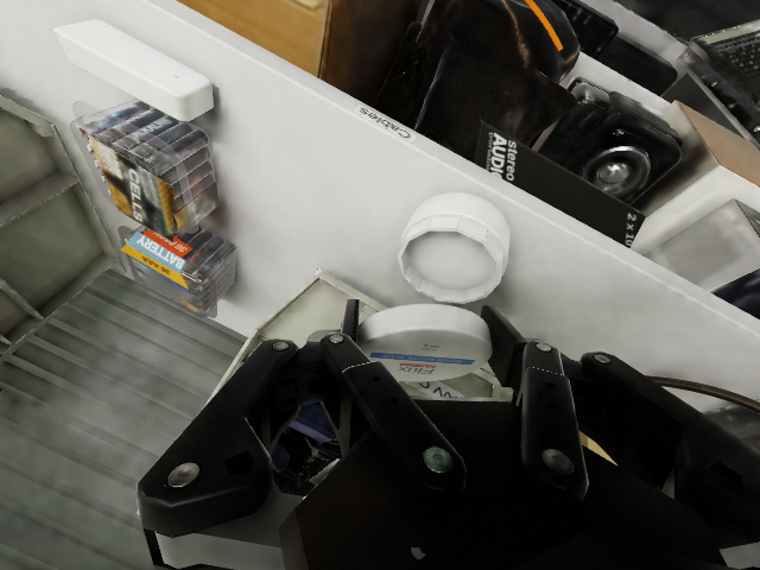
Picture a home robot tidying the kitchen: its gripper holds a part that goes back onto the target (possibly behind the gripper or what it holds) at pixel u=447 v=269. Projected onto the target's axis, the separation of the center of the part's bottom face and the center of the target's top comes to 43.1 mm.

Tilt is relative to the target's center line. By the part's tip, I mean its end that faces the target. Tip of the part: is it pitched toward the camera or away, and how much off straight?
Toward, 6°

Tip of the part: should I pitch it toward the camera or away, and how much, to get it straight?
Away, 6°

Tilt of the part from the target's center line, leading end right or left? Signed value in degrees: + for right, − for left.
-19

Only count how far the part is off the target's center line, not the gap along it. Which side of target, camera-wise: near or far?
Far.
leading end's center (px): (420, 335)
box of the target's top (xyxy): [398, 227, 501, 303]
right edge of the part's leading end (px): (485, 337)
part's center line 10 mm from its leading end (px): (421, 355)
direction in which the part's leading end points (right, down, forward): [0.01, -0.82, 0.57]
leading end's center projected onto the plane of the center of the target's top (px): (439, 275)
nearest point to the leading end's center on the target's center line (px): (428, 331)
